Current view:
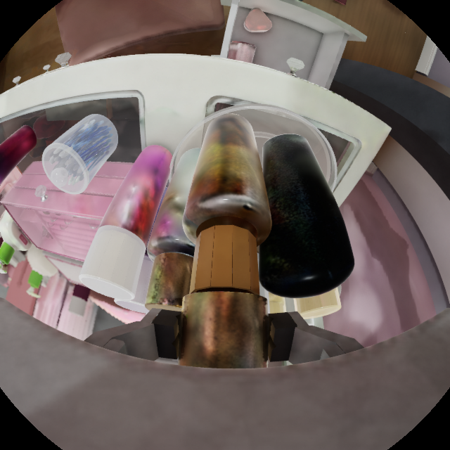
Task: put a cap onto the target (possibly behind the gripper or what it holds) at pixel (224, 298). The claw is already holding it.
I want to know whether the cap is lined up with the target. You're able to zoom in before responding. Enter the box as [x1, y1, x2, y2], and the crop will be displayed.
[160, 250, 300, 390]
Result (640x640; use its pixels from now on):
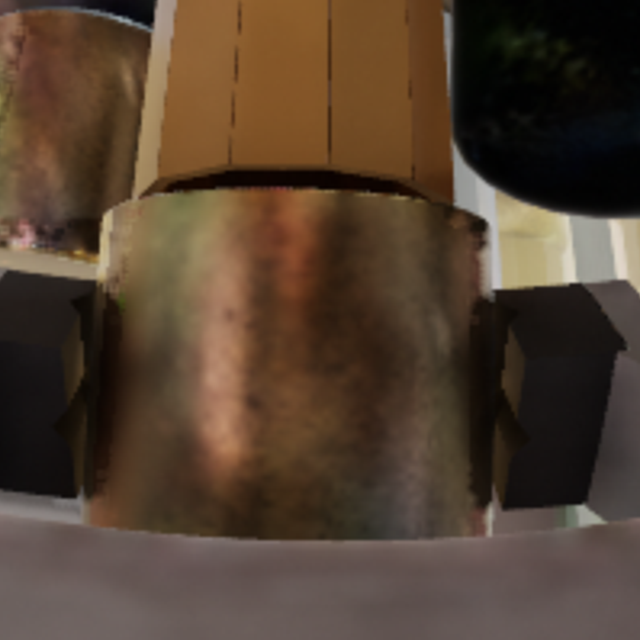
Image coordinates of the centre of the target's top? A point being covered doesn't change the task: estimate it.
(295, 219)
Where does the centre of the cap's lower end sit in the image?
(297, 235)
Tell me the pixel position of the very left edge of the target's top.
(134, 212)
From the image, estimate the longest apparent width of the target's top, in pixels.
320 px
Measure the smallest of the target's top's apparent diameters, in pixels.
95 px
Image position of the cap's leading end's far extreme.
(296, 266)
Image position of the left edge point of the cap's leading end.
(106, 224)
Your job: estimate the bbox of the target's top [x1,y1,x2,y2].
[134, 164, 454, 259]
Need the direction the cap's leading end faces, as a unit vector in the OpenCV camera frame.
[0.03, -0.82, 0.57]
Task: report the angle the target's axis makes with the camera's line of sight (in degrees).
72.9°
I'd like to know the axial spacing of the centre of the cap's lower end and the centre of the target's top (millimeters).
2.1 mm
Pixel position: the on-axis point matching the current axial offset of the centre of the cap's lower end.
(294, 238)
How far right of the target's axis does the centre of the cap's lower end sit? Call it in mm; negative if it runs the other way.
0.2
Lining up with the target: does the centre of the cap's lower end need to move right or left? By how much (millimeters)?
Left, 0.2 mm
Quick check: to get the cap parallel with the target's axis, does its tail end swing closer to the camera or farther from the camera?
Closer
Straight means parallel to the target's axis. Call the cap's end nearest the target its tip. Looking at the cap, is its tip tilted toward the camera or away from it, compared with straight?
toward
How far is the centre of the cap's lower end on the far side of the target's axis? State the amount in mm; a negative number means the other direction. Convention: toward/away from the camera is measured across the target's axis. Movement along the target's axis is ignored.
-1.5
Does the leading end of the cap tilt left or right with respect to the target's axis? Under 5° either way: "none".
none
